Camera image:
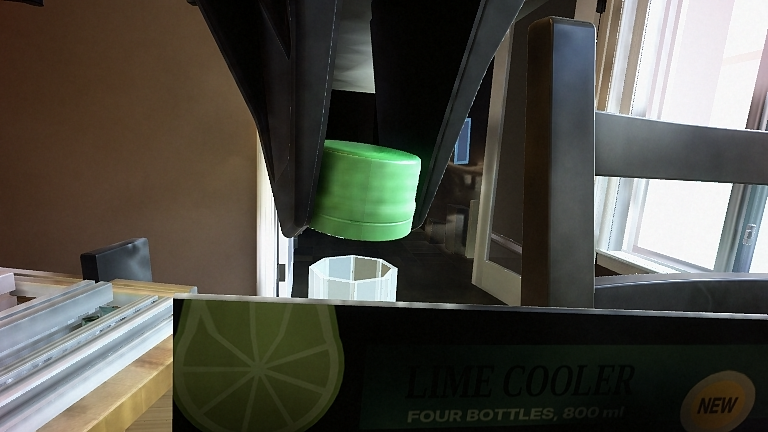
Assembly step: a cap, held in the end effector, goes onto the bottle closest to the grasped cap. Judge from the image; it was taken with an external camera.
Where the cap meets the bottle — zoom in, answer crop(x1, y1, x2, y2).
crop(240, 110, 470, 340)
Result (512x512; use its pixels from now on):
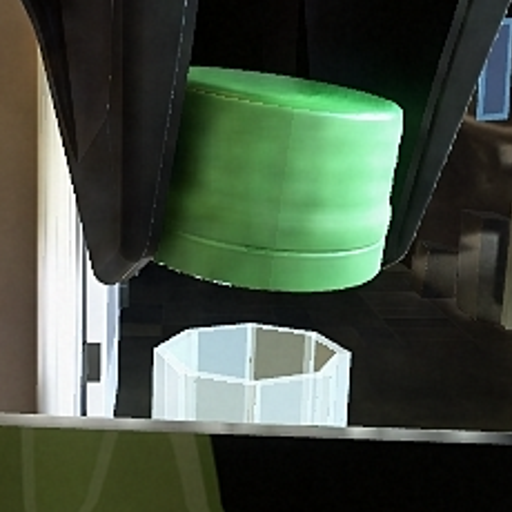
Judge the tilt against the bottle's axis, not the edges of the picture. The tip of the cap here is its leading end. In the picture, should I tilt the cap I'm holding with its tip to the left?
No
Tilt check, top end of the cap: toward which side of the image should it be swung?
Left
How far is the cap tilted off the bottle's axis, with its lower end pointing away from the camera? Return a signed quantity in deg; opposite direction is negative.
6
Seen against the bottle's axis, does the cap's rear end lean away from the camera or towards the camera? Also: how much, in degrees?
towards, 6 degrees
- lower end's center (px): (256, 247)
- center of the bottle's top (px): (253, 350)
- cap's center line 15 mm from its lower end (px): (277, 102)
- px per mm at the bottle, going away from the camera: 3.0
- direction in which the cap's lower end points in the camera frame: [-0.15, 0.95, 0.27]
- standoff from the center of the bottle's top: 11.2 mm
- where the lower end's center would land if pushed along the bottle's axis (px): (252, 351)
